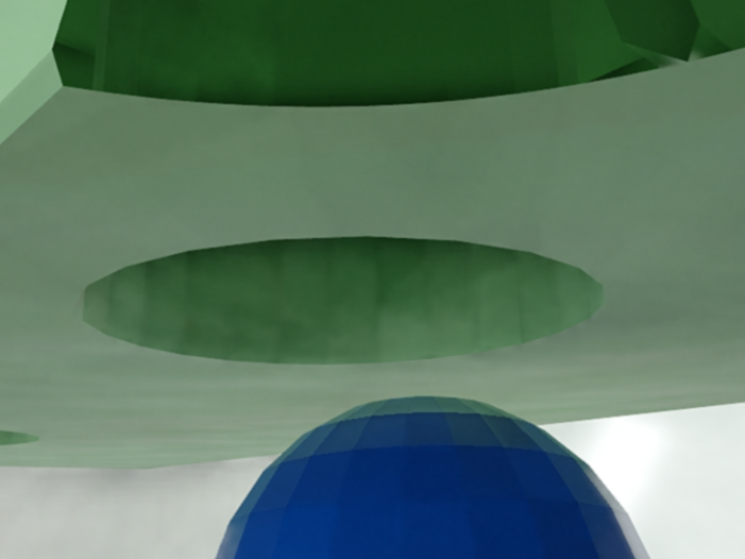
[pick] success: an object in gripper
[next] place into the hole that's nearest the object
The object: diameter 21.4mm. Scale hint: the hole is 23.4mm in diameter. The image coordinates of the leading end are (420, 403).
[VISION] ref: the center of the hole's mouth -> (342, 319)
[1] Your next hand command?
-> Swing the object's back end 7° further from the camera, pivoting on its leading end. Shift the object 0.004 m to the left and 0.006 m nearer to the camera. Then slide it straight in.
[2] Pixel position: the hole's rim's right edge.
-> (597, 311)
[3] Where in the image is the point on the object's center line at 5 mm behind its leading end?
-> (424, 502)
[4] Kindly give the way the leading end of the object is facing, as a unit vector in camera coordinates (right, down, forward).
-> [-0.01, -0.91, 0.41]
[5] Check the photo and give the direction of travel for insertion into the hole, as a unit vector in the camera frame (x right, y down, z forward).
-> [-0.02, -0.96, 0.30]
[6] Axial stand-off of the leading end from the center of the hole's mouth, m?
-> 0.003 m
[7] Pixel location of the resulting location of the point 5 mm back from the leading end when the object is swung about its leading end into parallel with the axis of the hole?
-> (425, 503)
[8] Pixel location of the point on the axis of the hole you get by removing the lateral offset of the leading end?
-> (344, 389)
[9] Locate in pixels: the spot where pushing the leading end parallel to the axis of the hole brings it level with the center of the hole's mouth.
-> (417, 342)
